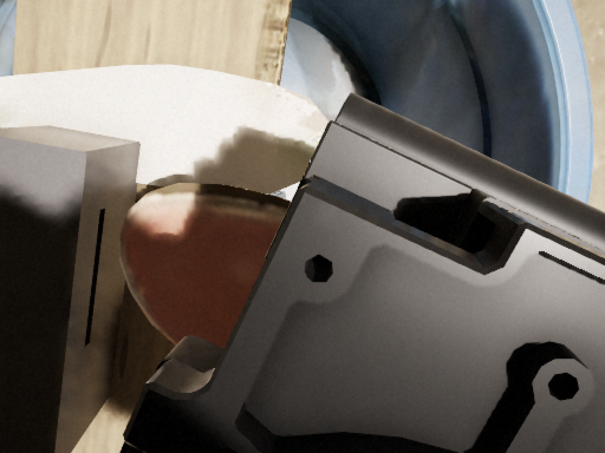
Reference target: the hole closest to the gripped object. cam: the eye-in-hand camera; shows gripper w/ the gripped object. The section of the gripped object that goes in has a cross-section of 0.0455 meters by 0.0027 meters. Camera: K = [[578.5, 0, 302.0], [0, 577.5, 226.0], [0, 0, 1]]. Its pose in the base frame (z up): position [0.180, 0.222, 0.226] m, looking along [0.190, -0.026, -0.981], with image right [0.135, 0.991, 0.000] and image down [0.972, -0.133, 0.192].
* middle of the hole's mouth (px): (94, 278)
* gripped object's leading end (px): (126, 219)
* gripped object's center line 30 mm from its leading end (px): (218, 272)
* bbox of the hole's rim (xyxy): [84, 207, 105, 347]
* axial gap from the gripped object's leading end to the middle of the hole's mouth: 15.1 mm
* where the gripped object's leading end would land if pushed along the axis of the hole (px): (72, 209)
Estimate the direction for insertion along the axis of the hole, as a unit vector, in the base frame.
[-0.31, -0.95, 0.00]
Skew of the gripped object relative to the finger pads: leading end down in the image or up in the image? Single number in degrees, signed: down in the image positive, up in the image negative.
-2
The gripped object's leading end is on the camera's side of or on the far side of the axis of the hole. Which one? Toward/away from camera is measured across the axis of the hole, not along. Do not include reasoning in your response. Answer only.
camera's side
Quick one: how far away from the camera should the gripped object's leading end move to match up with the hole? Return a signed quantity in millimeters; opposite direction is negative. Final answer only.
33.4
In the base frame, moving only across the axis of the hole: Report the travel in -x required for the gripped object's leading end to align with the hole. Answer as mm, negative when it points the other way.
-26.5
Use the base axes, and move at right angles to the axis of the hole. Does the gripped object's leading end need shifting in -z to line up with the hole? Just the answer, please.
yes
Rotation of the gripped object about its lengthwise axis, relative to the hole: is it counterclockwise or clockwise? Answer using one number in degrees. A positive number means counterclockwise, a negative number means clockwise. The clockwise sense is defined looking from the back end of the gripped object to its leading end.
-1
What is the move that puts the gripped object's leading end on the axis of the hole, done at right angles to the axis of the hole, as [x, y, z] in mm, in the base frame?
[26.5, -8.6, -26.5]
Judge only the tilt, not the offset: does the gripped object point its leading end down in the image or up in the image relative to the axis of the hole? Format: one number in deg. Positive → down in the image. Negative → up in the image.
-20
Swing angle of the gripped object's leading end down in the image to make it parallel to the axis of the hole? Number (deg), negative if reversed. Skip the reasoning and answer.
20
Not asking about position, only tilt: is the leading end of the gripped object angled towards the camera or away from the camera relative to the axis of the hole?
away
